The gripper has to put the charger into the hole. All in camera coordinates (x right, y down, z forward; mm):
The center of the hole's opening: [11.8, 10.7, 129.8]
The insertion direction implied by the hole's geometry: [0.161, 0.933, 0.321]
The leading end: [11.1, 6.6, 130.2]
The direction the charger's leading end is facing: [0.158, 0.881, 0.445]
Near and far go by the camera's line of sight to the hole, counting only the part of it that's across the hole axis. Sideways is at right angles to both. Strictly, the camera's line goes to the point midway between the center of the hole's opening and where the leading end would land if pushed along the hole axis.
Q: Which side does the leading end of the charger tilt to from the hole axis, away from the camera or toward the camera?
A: Away
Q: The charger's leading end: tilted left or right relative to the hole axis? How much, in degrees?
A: 0°
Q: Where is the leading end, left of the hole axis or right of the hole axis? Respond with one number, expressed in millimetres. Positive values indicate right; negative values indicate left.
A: -0.1
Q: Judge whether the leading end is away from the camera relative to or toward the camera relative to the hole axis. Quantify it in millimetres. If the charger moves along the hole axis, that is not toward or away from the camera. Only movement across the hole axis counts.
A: Away, 1.7 mm
